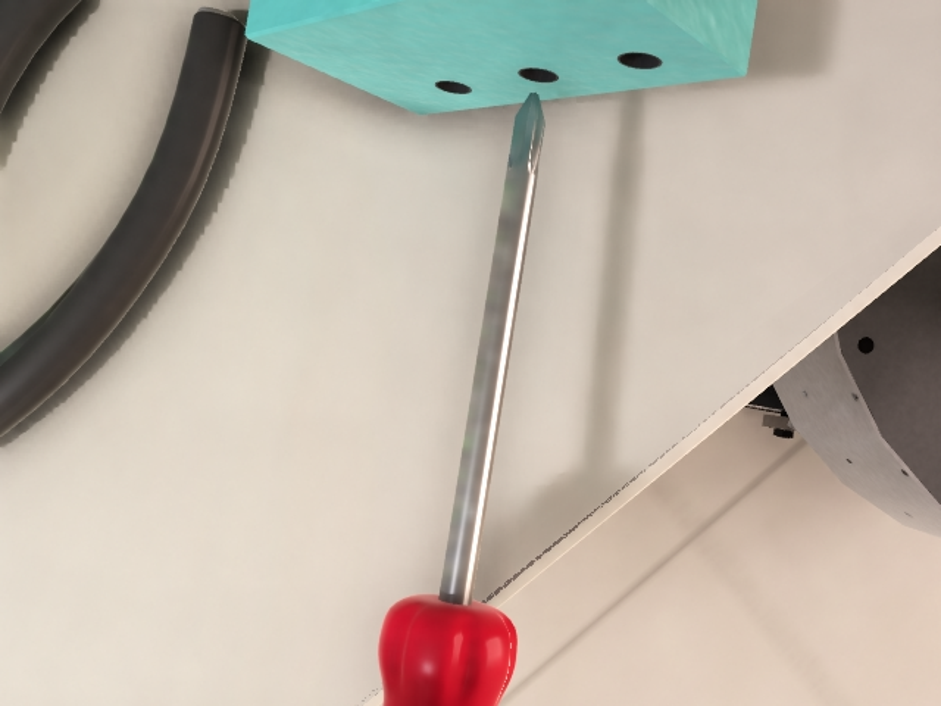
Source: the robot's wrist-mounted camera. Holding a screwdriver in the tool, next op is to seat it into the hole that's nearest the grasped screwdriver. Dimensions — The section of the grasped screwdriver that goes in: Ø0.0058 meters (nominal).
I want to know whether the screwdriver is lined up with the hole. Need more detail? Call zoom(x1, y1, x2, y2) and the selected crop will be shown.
zoom(370, 20, 640, 290)
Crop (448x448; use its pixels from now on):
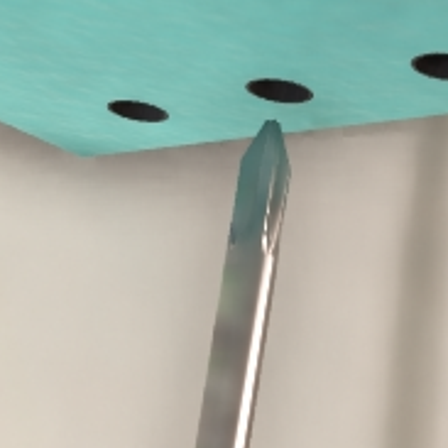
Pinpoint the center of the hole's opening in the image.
(279, 91)
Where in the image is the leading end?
(273, 121)
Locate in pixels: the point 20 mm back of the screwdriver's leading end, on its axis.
(245, 295)
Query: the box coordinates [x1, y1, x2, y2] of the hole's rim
[249, 79, 309, 102]
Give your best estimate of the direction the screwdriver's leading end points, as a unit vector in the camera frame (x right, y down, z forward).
[0.16, -0.98, 0.12]
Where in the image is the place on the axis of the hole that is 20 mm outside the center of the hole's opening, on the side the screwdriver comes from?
(251, 267)
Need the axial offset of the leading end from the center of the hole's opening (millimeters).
4.1 mm
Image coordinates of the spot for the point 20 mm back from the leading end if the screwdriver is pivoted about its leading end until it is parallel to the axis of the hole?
(245, 300)
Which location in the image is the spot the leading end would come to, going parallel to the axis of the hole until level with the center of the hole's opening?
(278, 85)
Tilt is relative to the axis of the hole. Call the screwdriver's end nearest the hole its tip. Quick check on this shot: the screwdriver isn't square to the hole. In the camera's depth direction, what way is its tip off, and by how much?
Away from the camera, 5°
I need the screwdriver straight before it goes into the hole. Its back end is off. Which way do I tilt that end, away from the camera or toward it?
Away from the camera.
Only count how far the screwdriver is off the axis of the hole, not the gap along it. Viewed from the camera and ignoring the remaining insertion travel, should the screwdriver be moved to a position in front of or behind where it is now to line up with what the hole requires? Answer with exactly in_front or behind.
behind
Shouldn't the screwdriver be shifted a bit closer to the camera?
No
